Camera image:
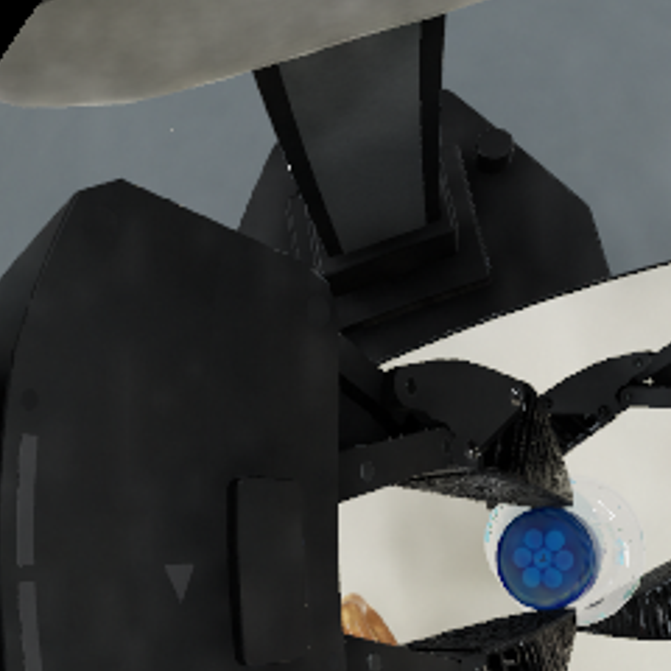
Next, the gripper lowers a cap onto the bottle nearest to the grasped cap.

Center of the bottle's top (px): (587, 556)
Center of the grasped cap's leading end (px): (553, 558)
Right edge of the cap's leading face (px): (602, 556)
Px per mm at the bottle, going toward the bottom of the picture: 3.0
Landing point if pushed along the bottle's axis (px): (549, 555)

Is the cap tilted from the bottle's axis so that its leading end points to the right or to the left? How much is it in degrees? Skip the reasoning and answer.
18 degrees right

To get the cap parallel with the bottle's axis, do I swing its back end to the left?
No

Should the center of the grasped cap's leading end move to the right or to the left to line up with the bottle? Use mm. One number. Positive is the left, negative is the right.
-13.2
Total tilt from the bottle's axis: 18 degrees
